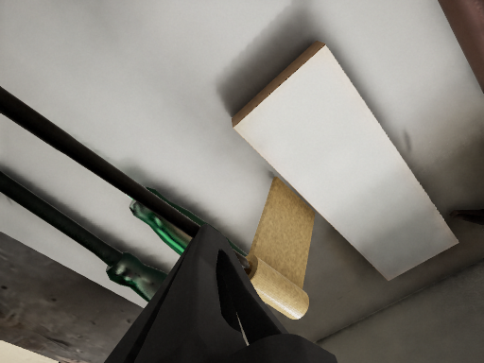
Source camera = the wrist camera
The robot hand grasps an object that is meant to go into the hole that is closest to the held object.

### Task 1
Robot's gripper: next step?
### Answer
Tilt the object's rear end 6.0° farther from the camera, pivoting on its leading end. Shift the object 2 mm down in the image and 2 mm farther from the camera. Then slide it straight in.
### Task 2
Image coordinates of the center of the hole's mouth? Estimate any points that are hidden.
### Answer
x=245, y=269
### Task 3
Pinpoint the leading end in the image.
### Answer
x=248, y=266
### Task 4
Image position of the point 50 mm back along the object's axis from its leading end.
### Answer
x=176, y=218
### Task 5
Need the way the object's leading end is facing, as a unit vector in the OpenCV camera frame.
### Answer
[0.64, 0.58, 0.51]
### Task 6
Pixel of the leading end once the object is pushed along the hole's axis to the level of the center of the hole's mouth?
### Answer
x=249, y=268
